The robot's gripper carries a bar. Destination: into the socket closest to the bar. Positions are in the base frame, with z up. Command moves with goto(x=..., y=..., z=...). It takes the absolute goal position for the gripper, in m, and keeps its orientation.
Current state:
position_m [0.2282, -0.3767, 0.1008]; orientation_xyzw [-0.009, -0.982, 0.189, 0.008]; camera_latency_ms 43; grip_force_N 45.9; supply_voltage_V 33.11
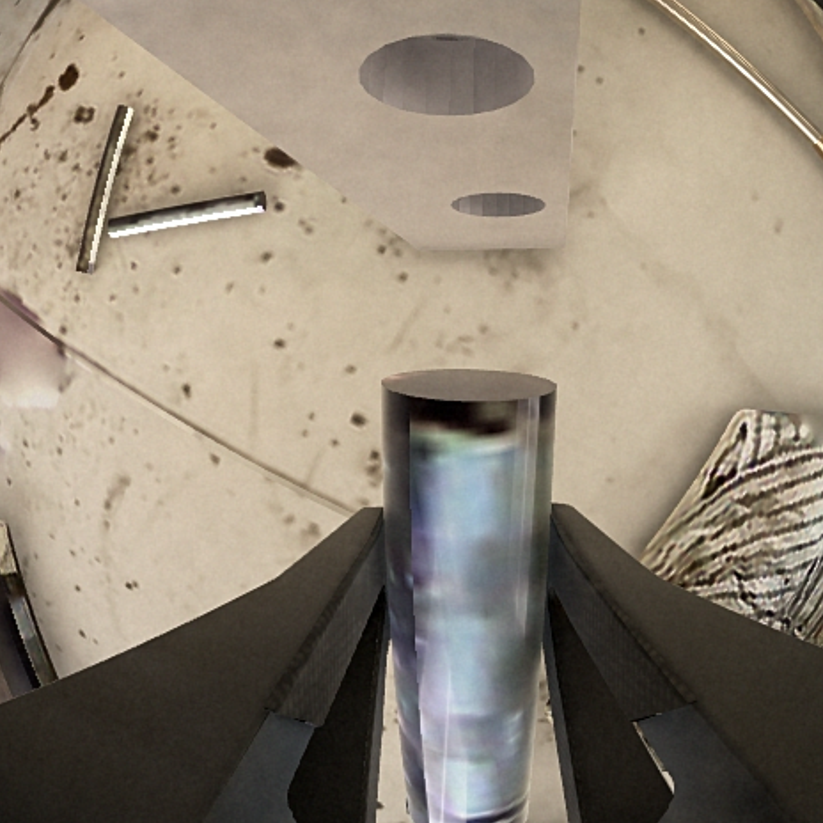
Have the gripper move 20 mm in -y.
goto(x=0.2282, y=-0.3967, z=0.1008)
